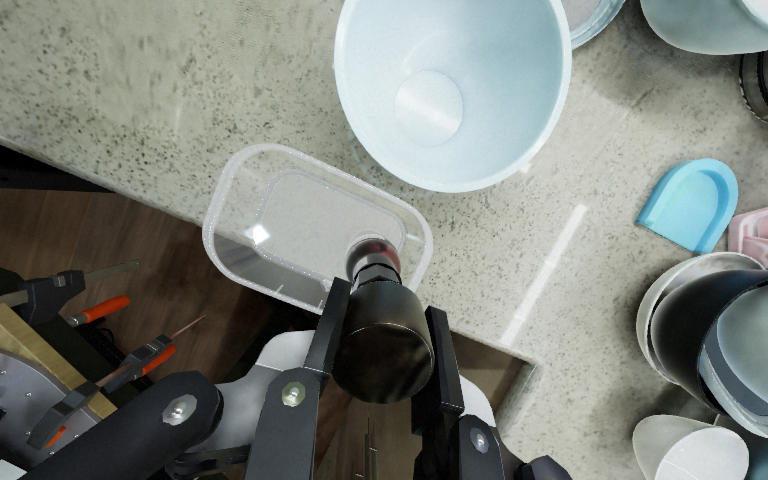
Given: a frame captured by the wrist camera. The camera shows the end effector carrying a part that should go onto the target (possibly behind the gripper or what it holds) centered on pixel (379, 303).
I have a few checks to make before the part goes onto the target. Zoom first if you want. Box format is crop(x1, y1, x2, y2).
crop(300, 220, 470, 390)
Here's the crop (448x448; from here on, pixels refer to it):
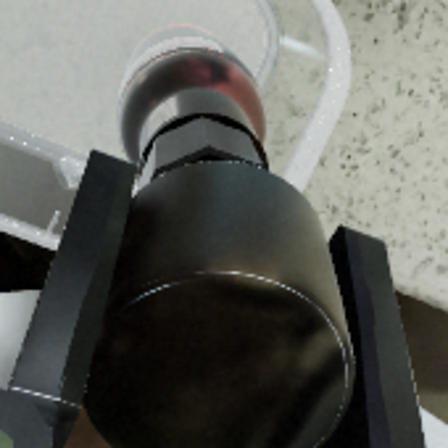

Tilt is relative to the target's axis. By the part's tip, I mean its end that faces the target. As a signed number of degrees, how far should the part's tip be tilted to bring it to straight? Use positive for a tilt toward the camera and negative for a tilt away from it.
-9.6°

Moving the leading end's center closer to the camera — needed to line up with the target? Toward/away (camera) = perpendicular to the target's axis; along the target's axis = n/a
No

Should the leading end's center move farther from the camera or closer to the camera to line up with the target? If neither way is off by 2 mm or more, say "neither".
Farther

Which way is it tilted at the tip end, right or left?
right

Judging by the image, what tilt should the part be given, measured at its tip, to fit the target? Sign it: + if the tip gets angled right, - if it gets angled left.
-6.4°
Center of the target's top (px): (210, 219)
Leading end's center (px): (218, 255)
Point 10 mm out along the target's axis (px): (213, 242)
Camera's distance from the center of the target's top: 12.4 cm
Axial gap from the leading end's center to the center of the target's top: 2.10 cm
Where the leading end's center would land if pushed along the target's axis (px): (209, 203)
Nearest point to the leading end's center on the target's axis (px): (218, 273)
